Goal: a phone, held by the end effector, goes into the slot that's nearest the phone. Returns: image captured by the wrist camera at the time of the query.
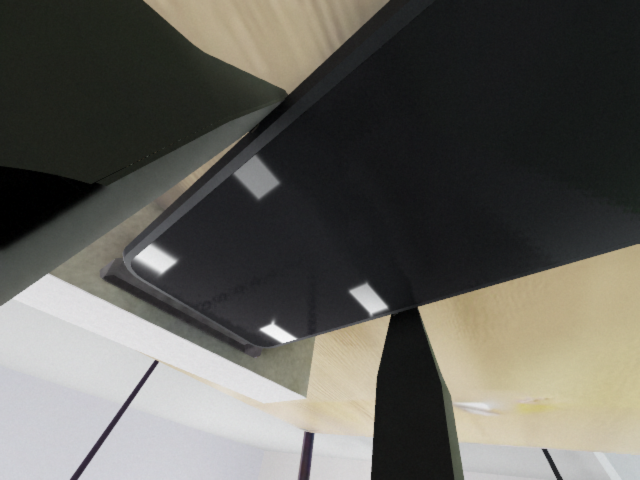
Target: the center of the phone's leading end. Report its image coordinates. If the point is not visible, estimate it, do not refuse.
[205, 308]
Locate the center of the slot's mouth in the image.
[197, 313]
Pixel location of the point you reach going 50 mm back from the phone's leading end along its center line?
[281, 271]
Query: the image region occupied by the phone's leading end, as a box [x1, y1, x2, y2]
[125, 256, 259, 347]
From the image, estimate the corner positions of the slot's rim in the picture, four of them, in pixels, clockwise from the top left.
[93, 274], [120, 254], [265, 339], [258, 360]
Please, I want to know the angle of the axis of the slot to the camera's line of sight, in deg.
25.5°
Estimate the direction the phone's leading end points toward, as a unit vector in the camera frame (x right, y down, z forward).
[-0.82, 0.42, 0.40]
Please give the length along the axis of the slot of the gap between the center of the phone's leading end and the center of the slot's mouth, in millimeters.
5 mm
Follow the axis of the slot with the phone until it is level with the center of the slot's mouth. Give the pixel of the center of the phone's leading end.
[200, 311]
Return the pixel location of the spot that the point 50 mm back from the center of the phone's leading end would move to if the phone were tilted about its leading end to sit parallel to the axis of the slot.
[268, 267]
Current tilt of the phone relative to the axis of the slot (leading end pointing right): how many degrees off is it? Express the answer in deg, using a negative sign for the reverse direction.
-7.0
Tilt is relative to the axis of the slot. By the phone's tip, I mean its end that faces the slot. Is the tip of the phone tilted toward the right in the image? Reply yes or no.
no
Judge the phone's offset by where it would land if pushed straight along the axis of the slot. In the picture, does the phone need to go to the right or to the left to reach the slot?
It needs to go to the left.
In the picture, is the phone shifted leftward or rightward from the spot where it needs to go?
It's shifted rightward.
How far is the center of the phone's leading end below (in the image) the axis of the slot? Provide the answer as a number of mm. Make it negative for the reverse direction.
-2
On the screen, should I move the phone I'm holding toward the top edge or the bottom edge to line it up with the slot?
bottom
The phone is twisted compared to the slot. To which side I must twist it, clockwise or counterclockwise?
Clockwise
